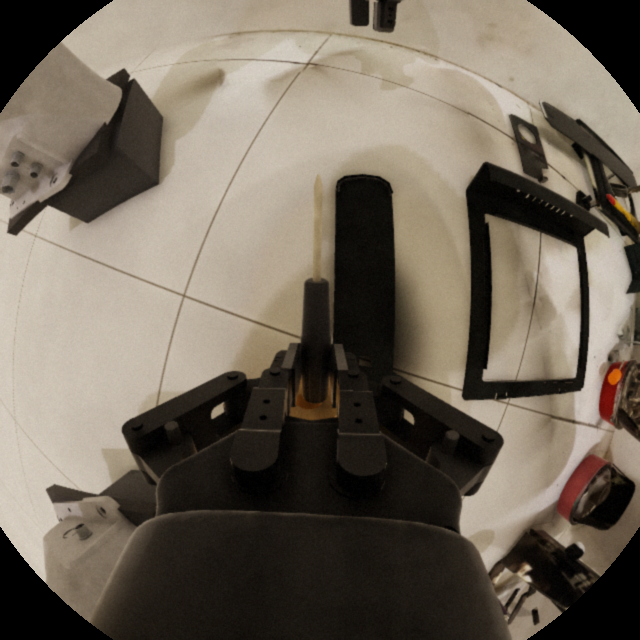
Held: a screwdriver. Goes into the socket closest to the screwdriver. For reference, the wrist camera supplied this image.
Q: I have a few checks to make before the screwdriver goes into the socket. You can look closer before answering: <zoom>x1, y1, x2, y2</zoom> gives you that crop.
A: <zoom>260, 300, 390, 430</zoom>
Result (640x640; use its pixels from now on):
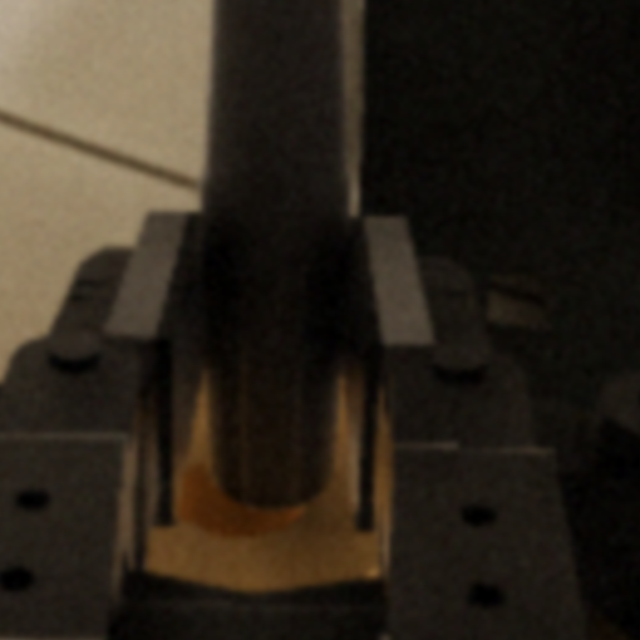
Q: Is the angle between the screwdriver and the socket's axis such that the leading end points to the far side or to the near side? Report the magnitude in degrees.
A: Far side, 7°
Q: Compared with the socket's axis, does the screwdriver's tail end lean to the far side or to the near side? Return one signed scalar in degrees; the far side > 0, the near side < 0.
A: -7
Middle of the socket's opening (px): (238, 494)
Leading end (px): (272, 477)
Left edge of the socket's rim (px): (170, 491)
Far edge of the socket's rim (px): (240, 455)
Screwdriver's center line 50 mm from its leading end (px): (276, 165)
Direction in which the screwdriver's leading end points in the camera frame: [-0.02, 0.89, 0.46]
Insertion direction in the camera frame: [-0.04, 0.94, 0.34]
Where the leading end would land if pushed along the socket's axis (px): (271, 493)
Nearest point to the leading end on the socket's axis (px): (238, 478)
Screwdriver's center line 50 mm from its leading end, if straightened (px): (284, 142)
